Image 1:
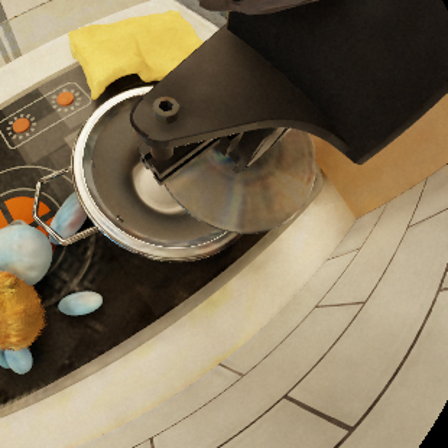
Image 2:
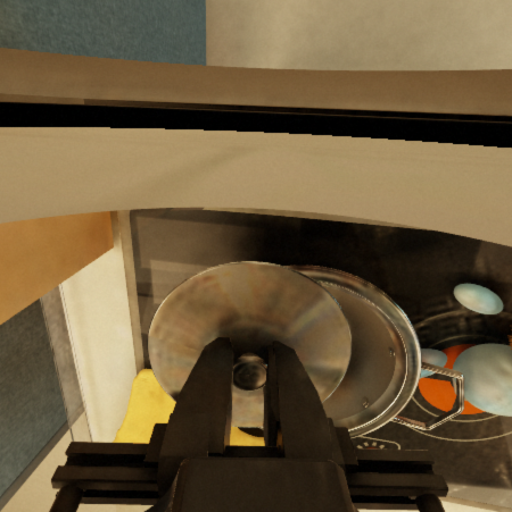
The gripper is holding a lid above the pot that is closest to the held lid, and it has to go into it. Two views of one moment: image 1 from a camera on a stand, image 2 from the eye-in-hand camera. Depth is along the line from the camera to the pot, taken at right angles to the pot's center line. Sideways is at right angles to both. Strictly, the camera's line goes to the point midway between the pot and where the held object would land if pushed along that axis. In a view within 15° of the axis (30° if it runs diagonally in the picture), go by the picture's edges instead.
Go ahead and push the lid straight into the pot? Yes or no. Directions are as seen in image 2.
No. Swing the lid's tail end 10 degrees left, pivoting on its leading end. Move the lid 23.9 mm right and 17.6 mm to the far side. Then slide it straight in.
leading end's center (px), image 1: (238, 144)
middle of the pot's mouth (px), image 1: (172, 158)
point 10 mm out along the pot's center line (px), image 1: (175, 148)
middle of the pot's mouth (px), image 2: (303, 364)
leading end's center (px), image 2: (249, 352)
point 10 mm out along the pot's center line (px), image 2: (303, 380)
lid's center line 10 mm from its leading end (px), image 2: (249, 371)
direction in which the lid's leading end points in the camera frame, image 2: [0.00, -0.36, 0.93]
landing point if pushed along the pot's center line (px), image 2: (256, 325)
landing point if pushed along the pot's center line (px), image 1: (227, 162)
